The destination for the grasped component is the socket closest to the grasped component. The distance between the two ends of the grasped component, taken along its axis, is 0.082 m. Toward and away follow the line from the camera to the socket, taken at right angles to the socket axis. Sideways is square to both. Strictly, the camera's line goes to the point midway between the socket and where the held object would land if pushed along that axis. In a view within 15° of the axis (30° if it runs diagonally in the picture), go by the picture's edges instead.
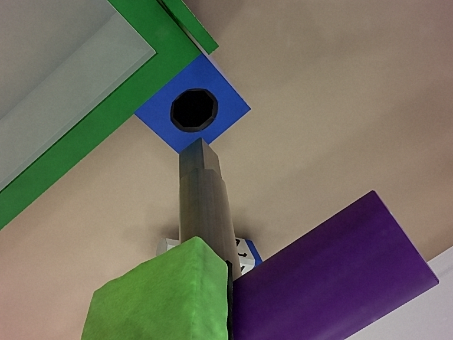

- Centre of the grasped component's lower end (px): [198, 150]
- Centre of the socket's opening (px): [194, 110]
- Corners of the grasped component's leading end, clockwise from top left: [180, 149], [200, 134], [215, 151], [196, 166]
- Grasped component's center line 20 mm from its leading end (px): [201, 184]
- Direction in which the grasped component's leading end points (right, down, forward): [-0.09, -0.46, 0.88]
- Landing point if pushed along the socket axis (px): [179, 113]
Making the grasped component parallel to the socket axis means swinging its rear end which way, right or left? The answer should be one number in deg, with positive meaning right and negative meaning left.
+9
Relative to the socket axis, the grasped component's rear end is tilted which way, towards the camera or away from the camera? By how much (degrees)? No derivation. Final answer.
13 deg towards
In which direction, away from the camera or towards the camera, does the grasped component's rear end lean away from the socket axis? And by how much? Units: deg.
13 deg towards
